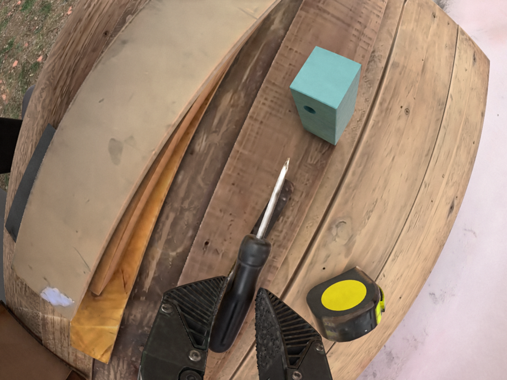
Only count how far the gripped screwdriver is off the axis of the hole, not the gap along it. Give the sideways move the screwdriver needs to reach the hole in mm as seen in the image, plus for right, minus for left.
-4 mm

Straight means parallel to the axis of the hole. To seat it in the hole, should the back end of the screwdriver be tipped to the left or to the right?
left

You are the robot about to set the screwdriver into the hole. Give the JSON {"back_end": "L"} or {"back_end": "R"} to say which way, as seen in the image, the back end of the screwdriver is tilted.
{"back_end": "R"}

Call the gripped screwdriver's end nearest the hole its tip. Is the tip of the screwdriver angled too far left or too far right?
Too far left

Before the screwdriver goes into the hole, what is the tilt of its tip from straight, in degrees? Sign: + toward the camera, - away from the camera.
-3°

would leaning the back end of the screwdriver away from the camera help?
yes
